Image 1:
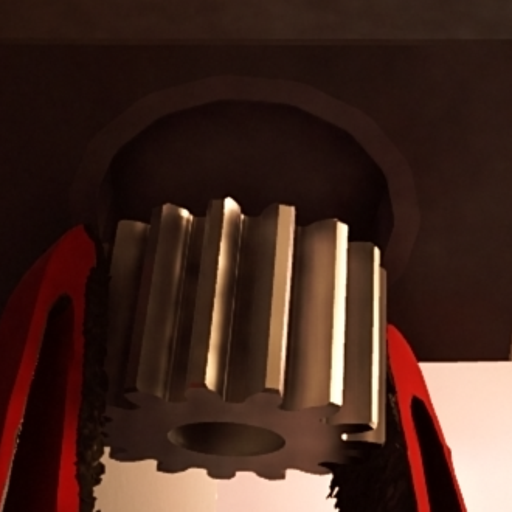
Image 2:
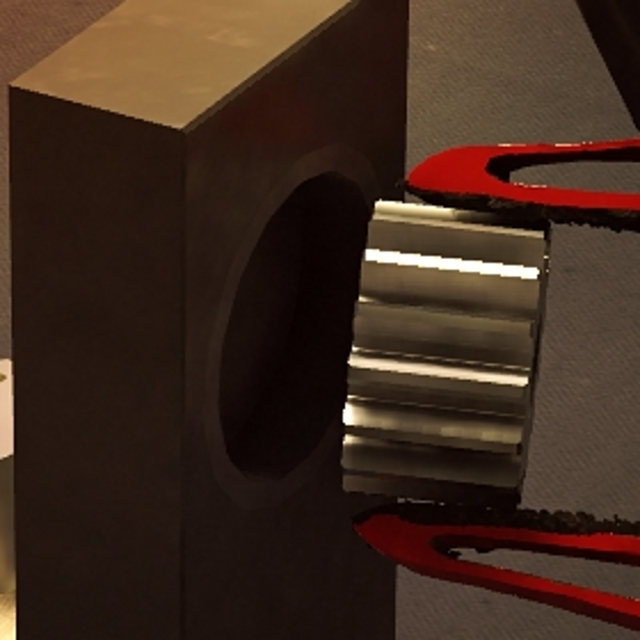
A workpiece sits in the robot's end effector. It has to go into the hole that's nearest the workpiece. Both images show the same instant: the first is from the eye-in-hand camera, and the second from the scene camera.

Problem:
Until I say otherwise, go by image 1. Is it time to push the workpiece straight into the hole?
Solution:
No. Swing the workpiece's back end 22° towards the camera, pivoting on its leading end. Then push it straight in.
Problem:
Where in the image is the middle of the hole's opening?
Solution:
(245, 222)
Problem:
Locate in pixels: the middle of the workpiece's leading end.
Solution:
(243, 265)
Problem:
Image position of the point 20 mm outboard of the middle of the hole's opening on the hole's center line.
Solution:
(238, 315)
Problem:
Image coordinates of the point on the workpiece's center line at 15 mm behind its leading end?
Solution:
(234, 364)
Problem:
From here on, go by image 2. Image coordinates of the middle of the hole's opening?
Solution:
(298, 327)
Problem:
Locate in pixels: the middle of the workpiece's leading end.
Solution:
(360, 345)
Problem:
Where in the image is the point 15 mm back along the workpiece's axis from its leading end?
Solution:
(463, 357)
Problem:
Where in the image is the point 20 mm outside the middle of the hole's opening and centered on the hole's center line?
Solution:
(420, 361)
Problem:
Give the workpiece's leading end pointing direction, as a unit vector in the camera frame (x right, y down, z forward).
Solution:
[-0.99, -0.11, 0.09]
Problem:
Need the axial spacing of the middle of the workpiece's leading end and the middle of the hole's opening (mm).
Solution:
10.5
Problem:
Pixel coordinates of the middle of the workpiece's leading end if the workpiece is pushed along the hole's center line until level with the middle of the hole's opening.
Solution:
(296, 328)
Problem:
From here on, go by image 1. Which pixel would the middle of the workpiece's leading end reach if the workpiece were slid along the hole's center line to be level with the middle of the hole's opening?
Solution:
(247, 219)
